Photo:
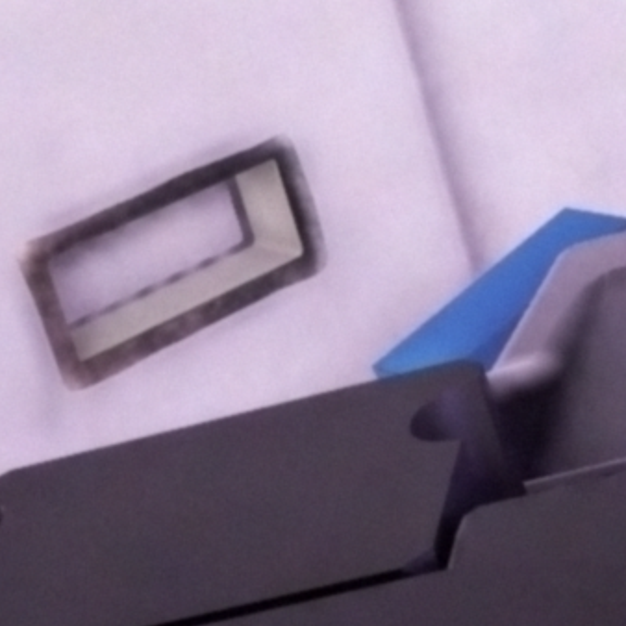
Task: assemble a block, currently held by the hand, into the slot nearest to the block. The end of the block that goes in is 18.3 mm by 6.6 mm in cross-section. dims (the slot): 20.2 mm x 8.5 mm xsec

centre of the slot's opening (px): (182,257)
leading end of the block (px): (491,323)
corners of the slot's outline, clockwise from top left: (43,259), (278,154), (310,255), (81,367)
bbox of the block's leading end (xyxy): [370, 206, 602, 446]
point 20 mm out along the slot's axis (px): (319,290)
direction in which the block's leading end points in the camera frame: [-0.61, -0.05, 0.79]
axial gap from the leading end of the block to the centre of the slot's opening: 26.9 mm
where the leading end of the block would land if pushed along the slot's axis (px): (290,276)
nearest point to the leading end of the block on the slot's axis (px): (374,303)

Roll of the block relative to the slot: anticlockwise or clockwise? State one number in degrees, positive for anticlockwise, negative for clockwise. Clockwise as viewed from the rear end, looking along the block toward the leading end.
11

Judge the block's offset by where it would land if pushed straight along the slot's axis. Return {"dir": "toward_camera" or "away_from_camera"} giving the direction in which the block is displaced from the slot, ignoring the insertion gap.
{"dir": "away_from_camera"}

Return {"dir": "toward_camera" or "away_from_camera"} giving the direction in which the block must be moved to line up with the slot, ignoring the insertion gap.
{"dir": "toward_camera"}
